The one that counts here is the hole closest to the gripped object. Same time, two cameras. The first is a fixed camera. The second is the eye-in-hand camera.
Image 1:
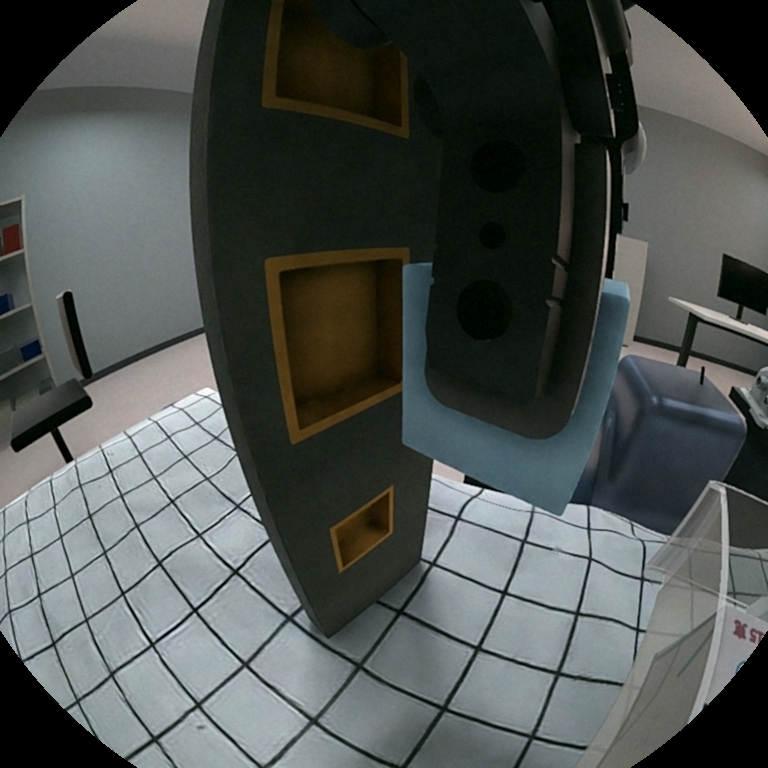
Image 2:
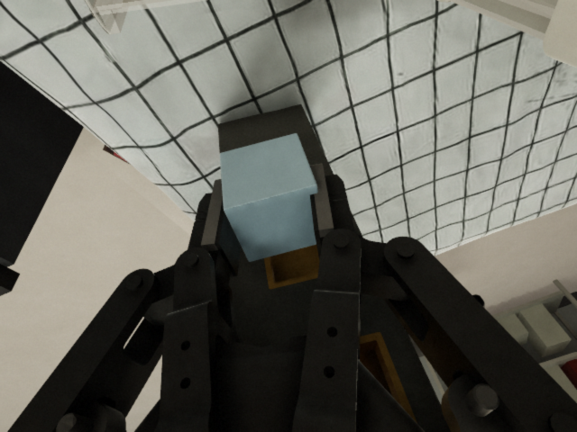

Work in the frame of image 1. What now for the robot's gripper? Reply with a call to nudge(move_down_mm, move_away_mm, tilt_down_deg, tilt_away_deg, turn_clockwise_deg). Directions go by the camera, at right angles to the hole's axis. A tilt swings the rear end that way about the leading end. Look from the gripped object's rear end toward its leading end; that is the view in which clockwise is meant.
nudge(5.7, -7.2, 2, -2, 0)
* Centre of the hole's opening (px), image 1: (352, 338)
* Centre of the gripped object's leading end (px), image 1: (451, 341)
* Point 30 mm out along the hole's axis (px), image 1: (453, 371)
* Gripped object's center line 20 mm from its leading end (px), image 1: (536, 364)
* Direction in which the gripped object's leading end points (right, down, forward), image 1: [-0.74, -0.28, 0.62]
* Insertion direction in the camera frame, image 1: [-0.71, -0.31, 0.63]
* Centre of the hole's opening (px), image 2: (302, 244)
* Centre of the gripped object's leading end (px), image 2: (280, 223)
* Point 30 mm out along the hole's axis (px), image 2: (295, 206)
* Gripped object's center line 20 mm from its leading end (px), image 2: (271, 193)
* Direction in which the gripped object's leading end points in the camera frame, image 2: [0.17, 0.65, 0.74]
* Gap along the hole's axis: 23.5 mm
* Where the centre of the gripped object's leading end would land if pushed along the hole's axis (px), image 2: (287, 251)
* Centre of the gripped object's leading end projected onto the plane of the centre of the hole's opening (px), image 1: (377, 322)

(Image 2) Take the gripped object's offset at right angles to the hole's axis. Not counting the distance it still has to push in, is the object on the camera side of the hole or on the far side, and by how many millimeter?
On the camera side, 2.6 mm.
